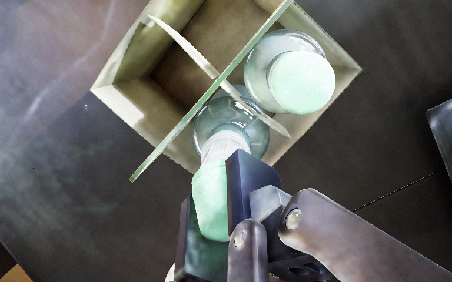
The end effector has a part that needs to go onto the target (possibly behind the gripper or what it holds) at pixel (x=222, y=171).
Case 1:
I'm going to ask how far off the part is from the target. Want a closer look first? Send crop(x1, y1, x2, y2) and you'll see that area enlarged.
crop(160, 120, 270, 230)
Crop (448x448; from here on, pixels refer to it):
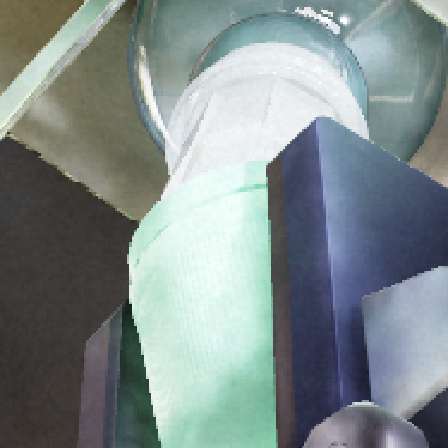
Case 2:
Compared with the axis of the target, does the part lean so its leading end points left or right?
Left
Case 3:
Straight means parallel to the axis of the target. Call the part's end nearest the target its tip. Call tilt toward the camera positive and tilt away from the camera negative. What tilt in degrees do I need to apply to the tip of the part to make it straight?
-25°
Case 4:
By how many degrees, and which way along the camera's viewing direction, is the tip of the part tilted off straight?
25° toward the camera
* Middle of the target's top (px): [254, 211]
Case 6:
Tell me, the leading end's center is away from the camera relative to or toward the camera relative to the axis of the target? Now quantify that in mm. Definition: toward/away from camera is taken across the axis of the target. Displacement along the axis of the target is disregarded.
Away, 0.3 mm
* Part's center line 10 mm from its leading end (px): [268, 319]
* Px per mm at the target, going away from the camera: 8.6
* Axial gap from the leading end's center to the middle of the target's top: 8.3 mm
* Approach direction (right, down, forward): [0.07, -0.26, 0.96]
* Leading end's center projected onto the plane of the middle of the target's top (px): [253, 214]
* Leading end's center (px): [247, 242]
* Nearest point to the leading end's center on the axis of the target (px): [248, 239]
